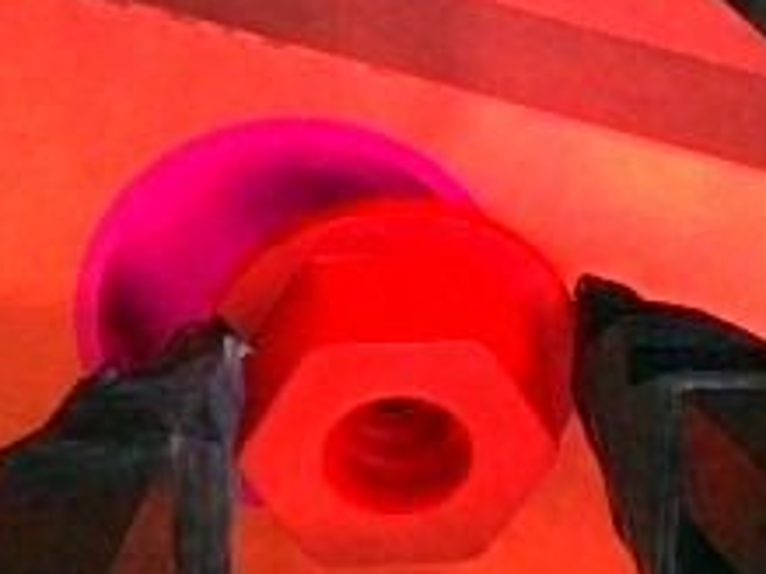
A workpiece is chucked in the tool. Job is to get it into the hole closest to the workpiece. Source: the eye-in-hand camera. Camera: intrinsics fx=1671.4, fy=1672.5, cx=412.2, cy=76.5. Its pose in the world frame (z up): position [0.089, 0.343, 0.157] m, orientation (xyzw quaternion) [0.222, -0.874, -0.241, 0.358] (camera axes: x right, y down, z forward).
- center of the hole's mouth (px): [295, 322]
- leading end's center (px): [390, 355]
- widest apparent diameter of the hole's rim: 395 px
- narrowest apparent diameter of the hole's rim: 350 px
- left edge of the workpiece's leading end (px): [198, 357]
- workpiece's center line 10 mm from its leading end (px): [395, 429]
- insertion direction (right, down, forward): [-0.04, -0.34, 0.94]
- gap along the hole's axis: 11.4 mm
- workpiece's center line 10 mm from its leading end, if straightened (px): [393, 414]
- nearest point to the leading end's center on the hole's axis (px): [291, 383]
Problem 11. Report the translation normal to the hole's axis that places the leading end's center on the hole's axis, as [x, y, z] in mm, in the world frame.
[4.8, 7.2, -3.5]
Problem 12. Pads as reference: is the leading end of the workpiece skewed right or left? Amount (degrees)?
right, 2°
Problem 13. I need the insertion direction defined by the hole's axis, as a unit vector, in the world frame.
[-0.59, 0.00, -0.81]
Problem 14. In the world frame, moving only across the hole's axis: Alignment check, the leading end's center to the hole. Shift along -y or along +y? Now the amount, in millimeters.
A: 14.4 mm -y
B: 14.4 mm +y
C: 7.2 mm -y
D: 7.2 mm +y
D
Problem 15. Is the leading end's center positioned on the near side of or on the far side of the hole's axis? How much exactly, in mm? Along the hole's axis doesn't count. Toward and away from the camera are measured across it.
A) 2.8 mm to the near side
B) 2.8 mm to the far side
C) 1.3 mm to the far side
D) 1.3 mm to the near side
A
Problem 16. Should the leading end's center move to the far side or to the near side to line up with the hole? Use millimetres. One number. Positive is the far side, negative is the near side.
+2.8
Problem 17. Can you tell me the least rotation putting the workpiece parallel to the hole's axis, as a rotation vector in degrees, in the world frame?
[5, 6, -4]
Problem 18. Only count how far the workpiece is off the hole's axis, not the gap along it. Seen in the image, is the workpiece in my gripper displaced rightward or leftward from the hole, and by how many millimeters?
Rightward, 8.9 mm
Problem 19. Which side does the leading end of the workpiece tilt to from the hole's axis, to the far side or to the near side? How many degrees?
near side, 9°
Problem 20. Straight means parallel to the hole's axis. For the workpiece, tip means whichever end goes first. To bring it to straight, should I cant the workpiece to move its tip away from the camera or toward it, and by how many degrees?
Tip away from the camera, 9°
